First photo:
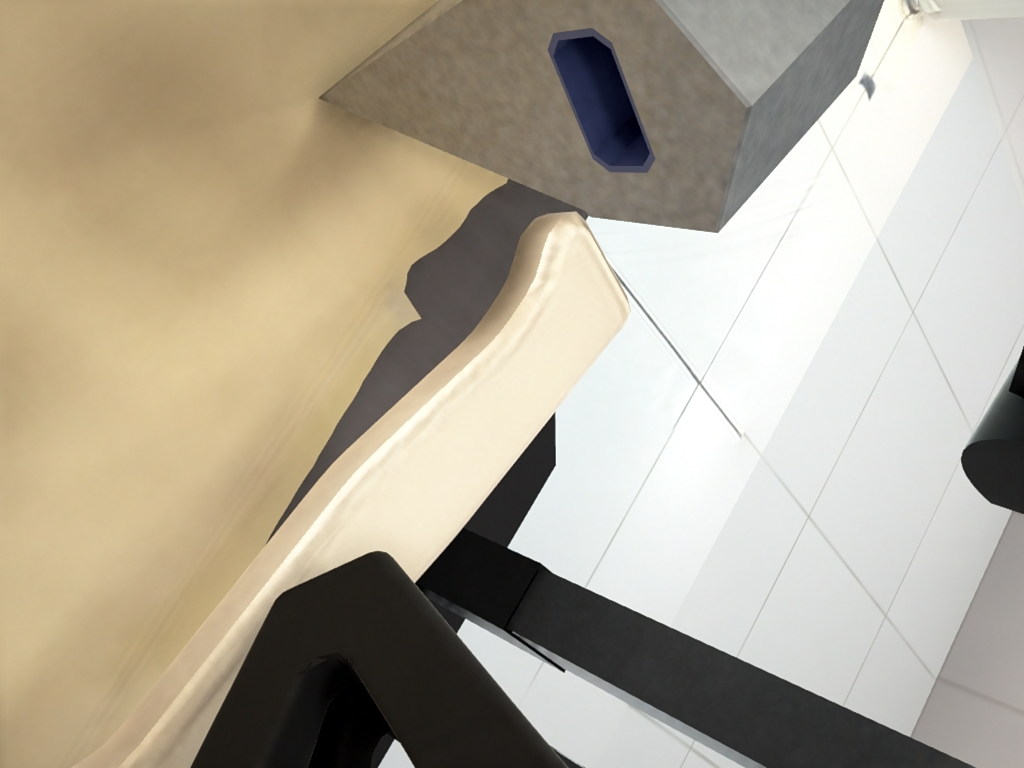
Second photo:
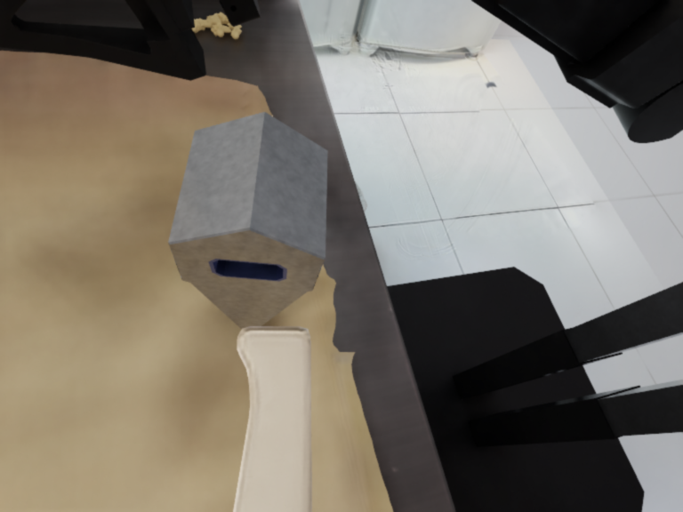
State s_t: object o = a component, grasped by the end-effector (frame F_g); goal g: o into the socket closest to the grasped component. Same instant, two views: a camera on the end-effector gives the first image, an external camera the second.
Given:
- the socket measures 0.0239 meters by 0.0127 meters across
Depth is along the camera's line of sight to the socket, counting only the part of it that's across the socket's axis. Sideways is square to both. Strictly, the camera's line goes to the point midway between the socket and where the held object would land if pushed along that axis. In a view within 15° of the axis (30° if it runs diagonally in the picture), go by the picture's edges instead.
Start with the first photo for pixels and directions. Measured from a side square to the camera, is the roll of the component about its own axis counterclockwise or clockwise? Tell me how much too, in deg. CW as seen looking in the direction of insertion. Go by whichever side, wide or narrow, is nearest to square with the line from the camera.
clockwise, 34°
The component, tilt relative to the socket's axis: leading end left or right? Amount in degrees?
left, 2°
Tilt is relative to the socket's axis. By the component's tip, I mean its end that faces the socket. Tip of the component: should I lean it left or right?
Right.
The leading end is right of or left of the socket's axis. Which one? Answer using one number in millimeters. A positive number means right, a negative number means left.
15.6
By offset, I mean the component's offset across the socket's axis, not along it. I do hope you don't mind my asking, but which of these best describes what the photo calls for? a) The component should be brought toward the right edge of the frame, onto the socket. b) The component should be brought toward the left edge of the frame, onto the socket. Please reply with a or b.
b
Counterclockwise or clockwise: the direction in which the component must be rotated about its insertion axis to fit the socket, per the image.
clockwise
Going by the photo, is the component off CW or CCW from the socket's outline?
It's off 5° CCW.
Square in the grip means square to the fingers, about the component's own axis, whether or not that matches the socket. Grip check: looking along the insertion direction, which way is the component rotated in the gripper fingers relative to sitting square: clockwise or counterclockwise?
Counterclockwise
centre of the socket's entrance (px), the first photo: [601, 104]
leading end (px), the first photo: [593, 259]
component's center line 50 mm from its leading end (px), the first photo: [372, 512]
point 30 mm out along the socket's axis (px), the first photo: [482, 219]
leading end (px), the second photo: [276, 329]
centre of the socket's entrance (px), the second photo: [249, 270]
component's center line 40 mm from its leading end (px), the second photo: [268, 486]
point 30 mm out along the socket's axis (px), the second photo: [238, 357]
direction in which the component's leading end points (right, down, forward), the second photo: [-0.03, -0.88, 0.48]
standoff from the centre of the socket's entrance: 24.0 mm
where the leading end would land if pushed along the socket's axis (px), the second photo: [282, 257]
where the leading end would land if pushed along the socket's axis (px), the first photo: [683, 163]
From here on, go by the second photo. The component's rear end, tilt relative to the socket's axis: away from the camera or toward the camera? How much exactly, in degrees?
toward, 1°
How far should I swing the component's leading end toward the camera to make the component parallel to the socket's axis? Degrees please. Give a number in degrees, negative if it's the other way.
1
